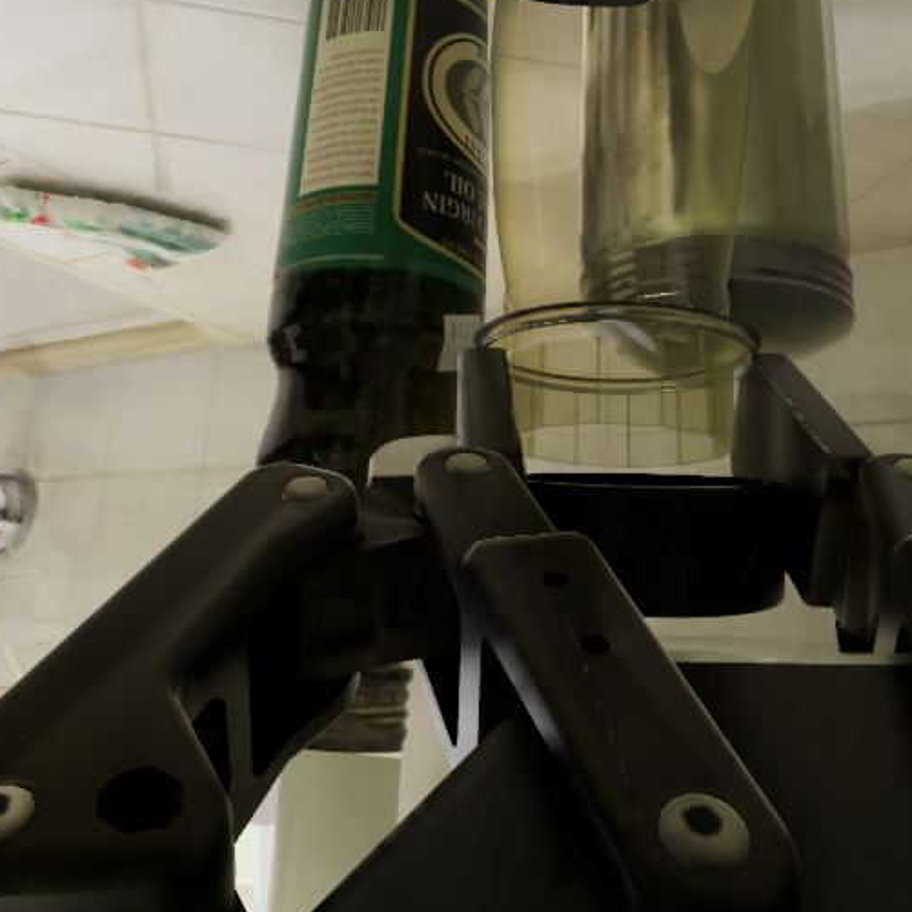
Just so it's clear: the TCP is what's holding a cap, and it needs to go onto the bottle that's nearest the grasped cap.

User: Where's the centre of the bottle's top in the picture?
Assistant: x=614, y=447
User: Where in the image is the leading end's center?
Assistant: x=637, y=478
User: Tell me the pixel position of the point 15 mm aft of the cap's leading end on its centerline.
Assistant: x=638, y=586
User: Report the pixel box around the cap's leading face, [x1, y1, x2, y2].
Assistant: [495, 471, 785, 487]
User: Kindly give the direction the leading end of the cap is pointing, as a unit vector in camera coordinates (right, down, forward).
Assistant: [0.02, -0.99, 0.15]
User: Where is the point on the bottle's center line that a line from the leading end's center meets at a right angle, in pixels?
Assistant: x=614, y=483
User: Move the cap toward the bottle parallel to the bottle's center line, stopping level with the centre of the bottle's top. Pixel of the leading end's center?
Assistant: x=636, y=441
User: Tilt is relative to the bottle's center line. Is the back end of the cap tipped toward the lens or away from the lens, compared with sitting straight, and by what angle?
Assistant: Away from the lens, 12°
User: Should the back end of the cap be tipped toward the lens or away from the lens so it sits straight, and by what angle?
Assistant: Toward the lens, 12°
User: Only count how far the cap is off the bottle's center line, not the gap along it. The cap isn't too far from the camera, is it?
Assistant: No, it isn't.
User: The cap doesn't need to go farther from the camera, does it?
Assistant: Yes, it does.
